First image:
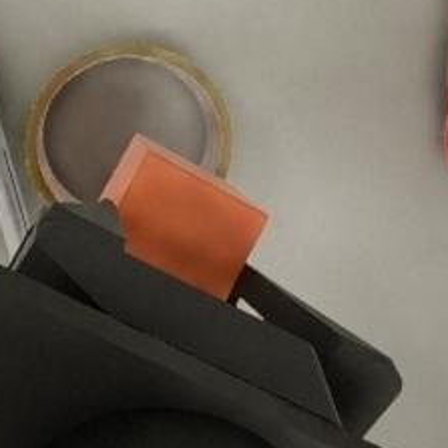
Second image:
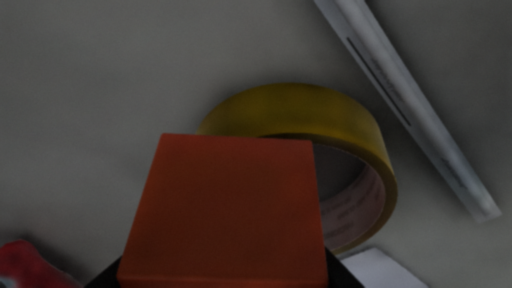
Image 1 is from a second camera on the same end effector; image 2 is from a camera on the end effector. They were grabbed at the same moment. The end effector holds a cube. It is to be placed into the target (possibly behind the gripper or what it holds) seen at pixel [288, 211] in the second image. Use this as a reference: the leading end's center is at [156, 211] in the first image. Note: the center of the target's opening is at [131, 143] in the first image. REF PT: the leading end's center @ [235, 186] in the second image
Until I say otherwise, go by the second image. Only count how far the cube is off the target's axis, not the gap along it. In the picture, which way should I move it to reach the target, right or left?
right
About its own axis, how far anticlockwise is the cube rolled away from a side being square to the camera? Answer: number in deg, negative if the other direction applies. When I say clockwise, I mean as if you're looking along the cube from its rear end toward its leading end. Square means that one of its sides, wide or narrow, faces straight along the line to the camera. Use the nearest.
1
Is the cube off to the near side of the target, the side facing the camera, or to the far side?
near
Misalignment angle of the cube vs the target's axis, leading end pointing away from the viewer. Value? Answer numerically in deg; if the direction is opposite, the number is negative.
0
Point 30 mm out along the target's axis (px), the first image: [136, 155]
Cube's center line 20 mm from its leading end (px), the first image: [162, 224]
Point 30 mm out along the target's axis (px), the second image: [294, 279]
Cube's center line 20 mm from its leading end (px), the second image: [232, 233]
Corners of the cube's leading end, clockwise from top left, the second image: [161, 131], [312, 138], [292, 228], [174, 224]
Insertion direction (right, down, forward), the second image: [0.00, -0.67, 0.74]
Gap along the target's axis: 4.9 mm
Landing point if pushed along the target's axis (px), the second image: [235, 176]
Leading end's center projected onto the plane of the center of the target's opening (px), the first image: [155, 208]
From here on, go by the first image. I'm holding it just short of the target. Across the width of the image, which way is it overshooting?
To the right.
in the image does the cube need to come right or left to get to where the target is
left
